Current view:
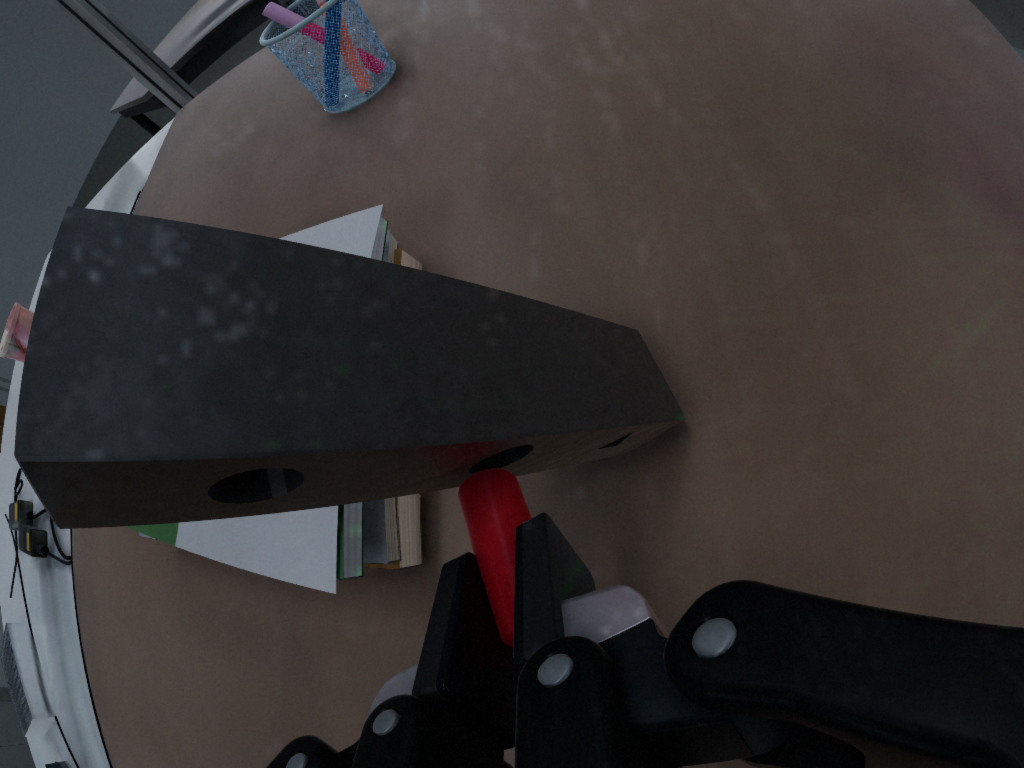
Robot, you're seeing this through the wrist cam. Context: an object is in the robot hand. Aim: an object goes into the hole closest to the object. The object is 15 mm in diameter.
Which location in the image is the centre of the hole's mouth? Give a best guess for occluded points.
(501,460)

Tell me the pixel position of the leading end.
(486,485)

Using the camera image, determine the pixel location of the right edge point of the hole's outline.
(534,447)

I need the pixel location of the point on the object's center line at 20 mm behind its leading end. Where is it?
(509,555)

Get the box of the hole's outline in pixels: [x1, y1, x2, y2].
[468, 444, 533, 474]

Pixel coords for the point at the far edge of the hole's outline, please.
(503,466)

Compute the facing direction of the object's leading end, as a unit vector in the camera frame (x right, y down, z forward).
[-0.29, -0.64, 0.71]

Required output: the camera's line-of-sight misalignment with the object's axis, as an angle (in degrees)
56 degrees

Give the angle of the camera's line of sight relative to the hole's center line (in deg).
78 degrees

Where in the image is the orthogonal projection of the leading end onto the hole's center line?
(508,476)

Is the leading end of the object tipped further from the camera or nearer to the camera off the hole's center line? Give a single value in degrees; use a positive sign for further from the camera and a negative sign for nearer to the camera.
24
